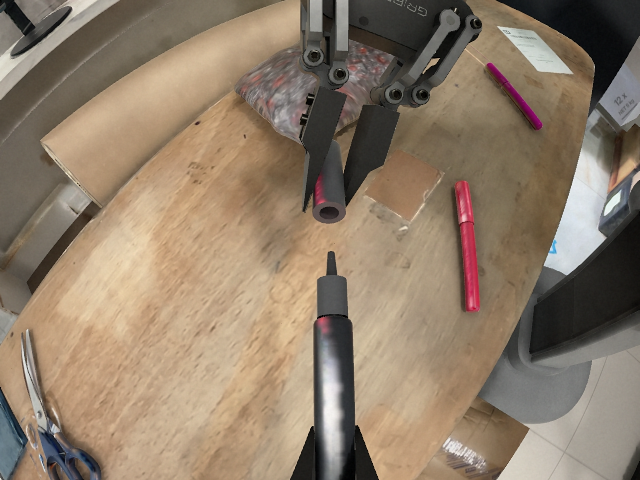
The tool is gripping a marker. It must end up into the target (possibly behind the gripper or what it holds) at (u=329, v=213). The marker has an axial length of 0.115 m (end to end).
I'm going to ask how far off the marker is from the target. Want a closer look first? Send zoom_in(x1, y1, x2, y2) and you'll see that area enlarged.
zoom_in(270, 160, 430, 320)
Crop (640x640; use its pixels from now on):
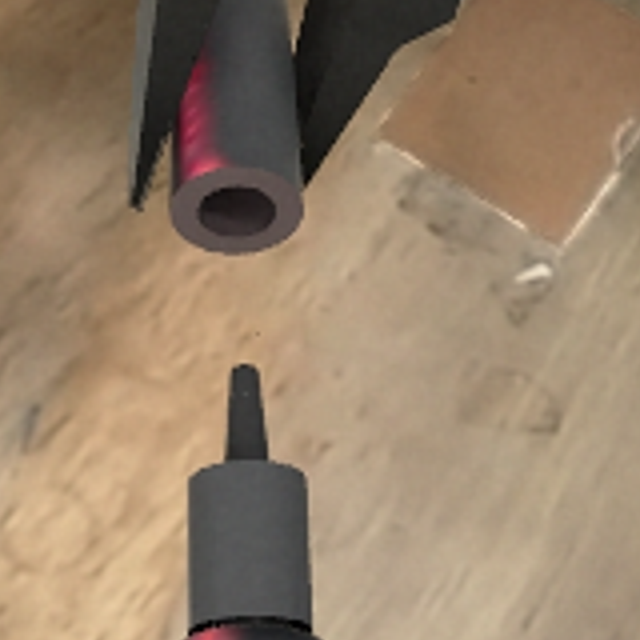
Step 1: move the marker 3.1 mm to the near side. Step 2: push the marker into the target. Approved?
No. That move goes the wrong way. Swing the marker's rear end 8 deg to the near side, pivoting on its leading end. Move the marker 3.1 mm to the far side. Then slide it straight in.
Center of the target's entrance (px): (236, 212)
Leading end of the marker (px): (244, 368)
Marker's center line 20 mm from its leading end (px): (248, 557)
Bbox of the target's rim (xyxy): [197, 185, 276, 237]
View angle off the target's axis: 49 deg
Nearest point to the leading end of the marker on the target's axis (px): (241, 385)
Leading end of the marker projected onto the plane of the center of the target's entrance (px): (239, 194)
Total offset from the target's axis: 3.1 mm
